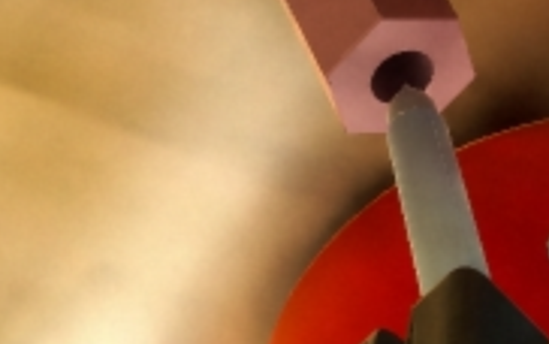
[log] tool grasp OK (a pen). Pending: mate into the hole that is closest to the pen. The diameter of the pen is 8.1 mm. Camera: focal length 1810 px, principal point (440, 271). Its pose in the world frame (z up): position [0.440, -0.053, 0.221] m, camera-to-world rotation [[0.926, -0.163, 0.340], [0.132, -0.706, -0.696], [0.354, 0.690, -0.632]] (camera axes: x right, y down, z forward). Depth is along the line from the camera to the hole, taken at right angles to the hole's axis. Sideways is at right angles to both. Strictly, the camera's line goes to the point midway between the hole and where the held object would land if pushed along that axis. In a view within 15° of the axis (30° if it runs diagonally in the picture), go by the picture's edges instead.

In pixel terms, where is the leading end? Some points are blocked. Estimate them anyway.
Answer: (405, 85)
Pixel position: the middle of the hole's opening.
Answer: (402, 77)
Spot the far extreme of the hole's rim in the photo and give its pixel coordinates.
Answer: (413, 98)
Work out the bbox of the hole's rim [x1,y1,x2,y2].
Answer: [370, 50, 434, 103]
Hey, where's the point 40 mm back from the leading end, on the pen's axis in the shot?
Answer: (444, 240)
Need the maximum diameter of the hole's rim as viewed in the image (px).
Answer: 67 px
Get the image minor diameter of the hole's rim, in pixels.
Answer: 48 px
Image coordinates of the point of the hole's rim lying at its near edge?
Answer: (390, 56)
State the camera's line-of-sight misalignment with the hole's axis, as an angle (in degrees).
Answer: 45°
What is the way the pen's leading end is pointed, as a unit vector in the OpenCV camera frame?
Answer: [-0.13, -0.54, 0.83]
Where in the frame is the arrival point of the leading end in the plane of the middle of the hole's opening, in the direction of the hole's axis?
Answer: (401, 79)
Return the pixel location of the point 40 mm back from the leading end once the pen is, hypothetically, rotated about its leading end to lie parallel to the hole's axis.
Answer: (516, 289)
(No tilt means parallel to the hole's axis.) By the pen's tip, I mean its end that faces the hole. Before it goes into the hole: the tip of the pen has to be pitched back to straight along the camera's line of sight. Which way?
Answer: Toward the lens
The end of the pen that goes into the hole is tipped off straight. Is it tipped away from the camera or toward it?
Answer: away
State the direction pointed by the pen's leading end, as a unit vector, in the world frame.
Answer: [0.25, -0.21, -0.95]
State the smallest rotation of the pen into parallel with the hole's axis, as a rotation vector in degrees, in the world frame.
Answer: [12, 15, 0]
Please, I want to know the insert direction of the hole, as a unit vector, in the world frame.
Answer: [0.00, 0.00, -1.00]
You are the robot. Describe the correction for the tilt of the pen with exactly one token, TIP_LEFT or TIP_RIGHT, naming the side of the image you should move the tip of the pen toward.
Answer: TIP_LEFT
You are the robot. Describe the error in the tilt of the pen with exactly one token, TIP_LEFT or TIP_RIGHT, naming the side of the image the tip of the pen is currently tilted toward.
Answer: TIP_RIGHT
